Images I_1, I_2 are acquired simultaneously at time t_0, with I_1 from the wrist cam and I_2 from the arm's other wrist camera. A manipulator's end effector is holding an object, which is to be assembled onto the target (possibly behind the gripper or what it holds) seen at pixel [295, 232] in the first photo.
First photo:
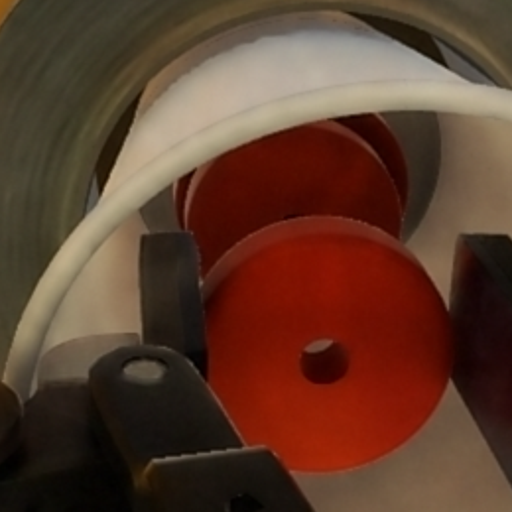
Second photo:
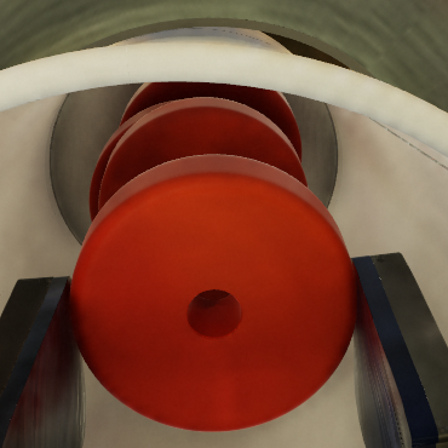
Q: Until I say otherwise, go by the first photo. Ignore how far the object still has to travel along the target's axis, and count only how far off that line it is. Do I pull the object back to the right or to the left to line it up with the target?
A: right

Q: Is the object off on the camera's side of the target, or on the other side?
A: the other side

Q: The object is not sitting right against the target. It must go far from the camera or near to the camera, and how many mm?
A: Near to the camera, by 2.1 mm.

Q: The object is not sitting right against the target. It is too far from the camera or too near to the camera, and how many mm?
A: Too far from the camera, by 2.1 mm.
